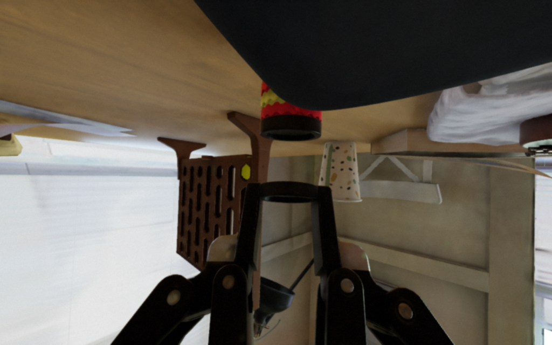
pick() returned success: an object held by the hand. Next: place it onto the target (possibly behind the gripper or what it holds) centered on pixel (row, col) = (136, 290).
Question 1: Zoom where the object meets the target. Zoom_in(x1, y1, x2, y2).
zoom_in(240, 110, 360, 230)
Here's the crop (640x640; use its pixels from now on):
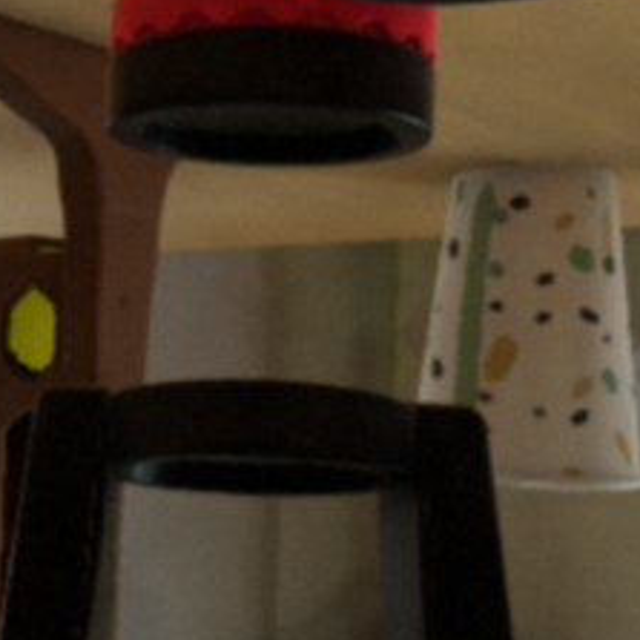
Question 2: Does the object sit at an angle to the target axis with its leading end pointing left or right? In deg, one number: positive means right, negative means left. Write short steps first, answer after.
Leading end at (255, 412)
10 mm back along its center line: (252, 516)
If it were straight, that would be at (252, 515)
The difference has a component of 0.8 px right
At about 10.47 px/mm, that's 0.8 / 10.47 = 0.1 mm
Its tail end leans asin(0.1 / 10) = 1° that way, so its leading end points left
Answer: -1
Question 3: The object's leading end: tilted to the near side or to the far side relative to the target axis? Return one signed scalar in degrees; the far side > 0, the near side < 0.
14
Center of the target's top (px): (267, 140)
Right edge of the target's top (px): (432, 144)
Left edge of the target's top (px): (105, 136)
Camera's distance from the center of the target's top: 10.7 cm
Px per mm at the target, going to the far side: 2.0
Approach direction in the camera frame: [0.04, -1.00, 0.02]
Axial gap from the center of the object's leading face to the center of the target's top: 26.8 mm
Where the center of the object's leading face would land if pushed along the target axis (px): (265, 137)
